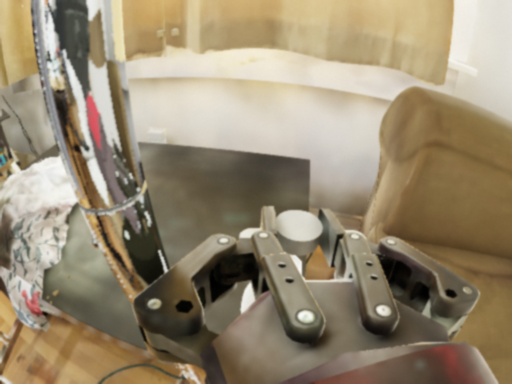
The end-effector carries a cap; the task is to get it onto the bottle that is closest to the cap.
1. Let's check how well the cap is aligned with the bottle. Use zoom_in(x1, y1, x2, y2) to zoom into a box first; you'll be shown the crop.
zoom_in(240, 200, 340, 300)
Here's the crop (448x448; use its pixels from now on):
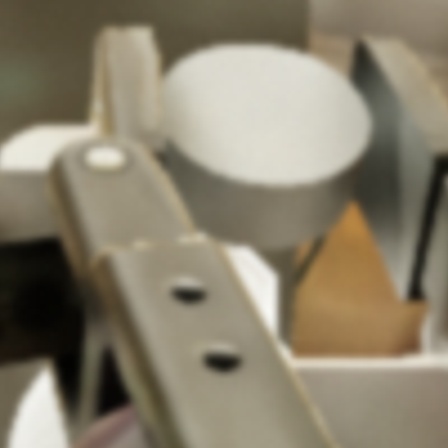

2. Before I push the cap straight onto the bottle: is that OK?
Not yet. Tilt the cap's top 3 deg closer to the camera, pivoting on its bottom. Shift the cap 4 mm left and 6 mm closer to the camera. Then slide it straight on.

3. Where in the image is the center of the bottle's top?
(201, 290)

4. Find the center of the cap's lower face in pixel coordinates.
(251, 174)

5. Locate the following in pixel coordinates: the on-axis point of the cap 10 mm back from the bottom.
(262, 120)

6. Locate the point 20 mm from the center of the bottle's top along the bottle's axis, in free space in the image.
(217, 202)

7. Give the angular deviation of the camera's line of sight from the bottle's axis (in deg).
38 deg

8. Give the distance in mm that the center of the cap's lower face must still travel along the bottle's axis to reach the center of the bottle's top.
20 mm

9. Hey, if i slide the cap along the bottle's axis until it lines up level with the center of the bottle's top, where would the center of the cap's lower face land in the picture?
(233, 263)
